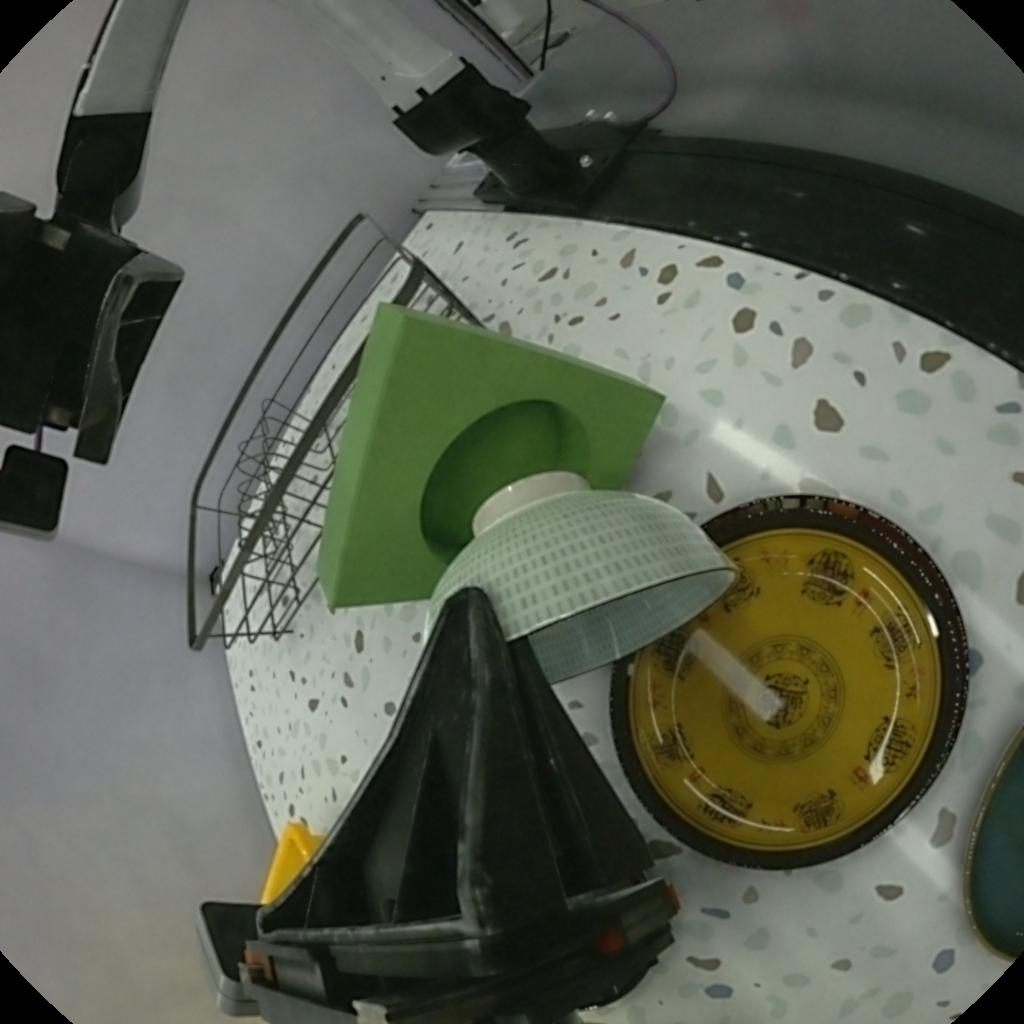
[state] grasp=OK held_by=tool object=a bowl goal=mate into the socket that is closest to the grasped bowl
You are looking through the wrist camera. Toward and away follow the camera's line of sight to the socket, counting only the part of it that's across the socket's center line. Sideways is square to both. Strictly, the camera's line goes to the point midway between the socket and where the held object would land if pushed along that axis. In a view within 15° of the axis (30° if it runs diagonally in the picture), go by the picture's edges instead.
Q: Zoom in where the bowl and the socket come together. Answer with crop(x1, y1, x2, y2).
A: crop(380, 290, 780, 690)
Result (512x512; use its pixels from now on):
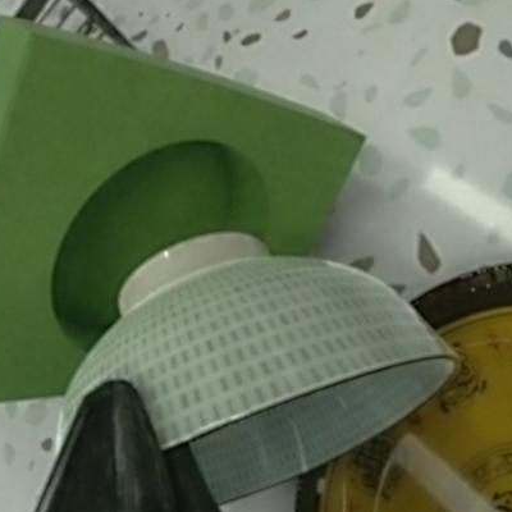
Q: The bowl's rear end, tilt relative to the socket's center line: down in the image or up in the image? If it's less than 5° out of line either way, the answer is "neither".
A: Down
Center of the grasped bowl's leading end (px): [194, 281]
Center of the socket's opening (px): [169, 259]
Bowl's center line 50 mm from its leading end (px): [255, 433]
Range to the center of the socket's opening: 18.9 cm
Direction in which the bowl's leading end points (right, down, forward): [-0.31, -0.82, 0.48]
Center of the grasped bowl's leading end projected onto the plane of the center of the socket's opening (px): [170, 257]
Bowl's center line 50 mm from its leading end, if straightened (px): [303, 387]
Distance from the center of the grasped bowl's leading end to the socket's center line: 0.5 mm
